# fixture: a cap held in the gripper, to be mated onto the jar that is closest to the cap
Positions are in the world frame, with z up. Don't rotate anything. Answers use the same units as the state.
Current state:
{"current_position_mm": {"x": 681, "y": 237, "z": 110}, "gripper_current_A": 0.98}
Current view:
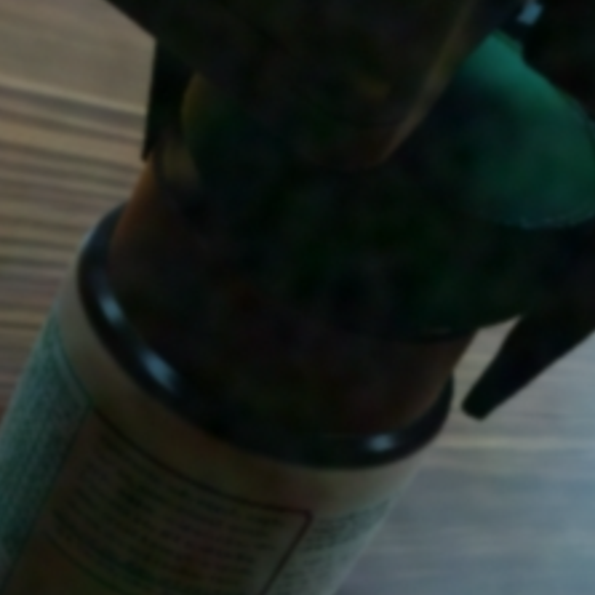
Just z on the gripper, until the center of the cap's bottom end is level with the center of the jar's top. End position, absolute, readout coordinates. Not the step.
{"x": 681, "y": 237, "z": 104}
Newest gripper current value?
0.98 A
